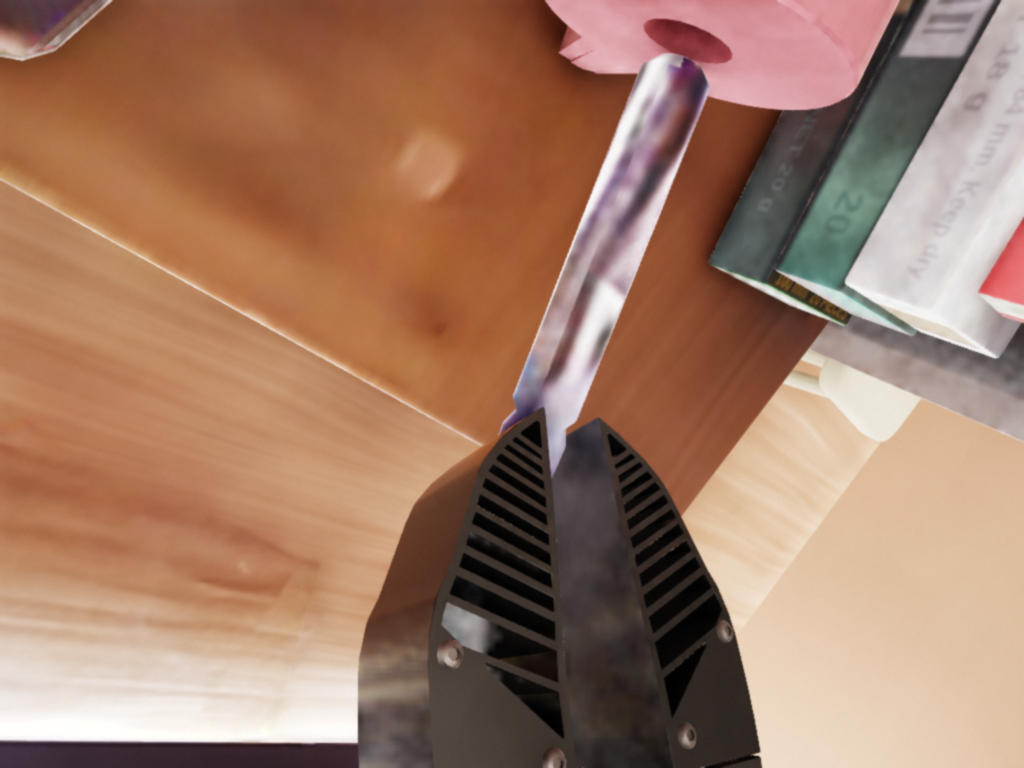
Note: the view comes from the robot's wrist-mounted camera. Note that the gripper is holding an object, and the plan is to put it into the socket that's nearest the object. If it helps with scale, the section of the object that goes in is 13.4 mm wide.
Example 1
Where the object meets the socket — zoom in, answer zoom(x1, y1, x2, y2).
zoom(400, 0, 800, 400)
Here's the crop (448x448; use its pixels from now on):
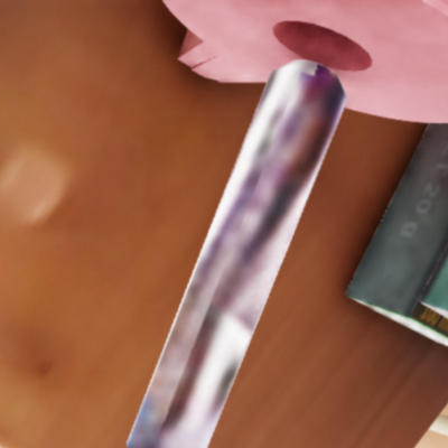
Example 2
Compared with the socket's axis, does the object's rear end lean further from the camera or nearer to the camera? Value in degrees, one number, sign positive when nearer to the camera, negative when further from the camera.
0
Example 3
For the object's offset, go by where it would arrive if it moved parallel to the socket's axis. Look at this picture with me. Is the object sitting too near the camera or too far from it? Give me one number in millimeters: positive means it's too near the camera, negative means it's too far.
-5.4 mm
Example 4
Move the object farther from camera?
No
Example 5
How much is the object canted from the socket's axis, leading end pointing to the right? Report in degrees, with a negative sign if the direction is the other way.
-1
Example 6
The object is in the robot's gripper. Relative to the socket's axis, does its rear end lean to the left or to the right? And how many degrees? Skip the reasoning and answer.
Right, 1°
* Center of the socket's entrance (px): (321, 47)
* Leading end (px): (315, 70)
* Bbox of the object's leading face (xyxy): [282, 54, 348, 85]
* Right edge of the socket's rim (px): (371, 66)
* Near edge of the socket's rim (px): (329, 28)
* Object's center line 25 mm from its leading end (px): (253, 225)
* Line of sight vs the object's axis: 74°
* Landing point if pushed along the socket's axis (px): (319, 59)
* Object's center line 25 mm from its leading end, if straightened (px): (250, 224)
